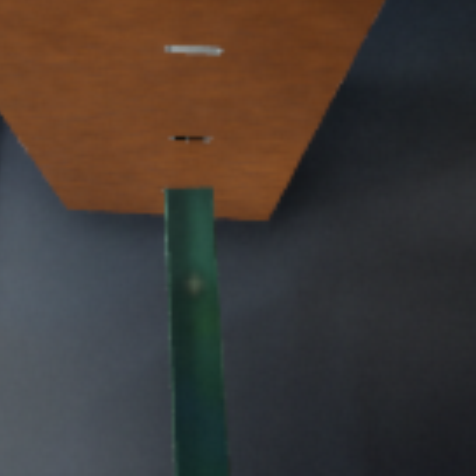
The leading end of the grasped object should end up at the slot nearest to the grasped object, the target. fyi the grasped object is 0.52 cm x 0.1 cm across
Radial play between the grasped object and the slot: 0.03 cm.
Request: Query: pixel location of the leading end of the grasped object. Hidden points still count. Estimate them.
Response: [188, 188]

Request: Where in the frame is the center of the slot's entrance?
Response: [193, 49]

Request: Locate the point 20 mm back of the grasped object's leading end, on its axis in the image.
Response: [198, 401]

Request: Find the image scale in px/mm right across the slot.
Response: 8.7

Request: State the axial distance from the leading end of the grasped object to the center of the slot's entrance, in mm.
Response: 16.1 mm

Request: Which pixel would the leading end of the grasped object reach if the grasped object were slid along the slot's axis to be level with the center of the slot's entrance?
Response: [194, 49]

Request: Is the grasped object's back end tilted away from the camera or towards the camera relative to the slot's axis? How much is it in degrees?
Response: Away, 7 degrees

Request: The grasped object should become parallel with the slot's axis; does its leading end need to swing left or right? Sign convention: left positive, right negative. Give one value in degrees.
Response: -5

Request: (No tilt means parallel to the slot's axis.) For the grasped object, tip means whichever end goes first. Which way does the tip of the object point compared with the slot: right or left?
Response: Left

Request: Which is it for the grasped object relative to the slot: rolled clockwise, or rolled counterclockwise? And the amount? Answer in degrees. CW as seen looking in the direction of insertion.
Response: Unclear from this view: probably between 17 degrees clockwise and 16 degrees counterclockwise. A closer look or another angle would help.
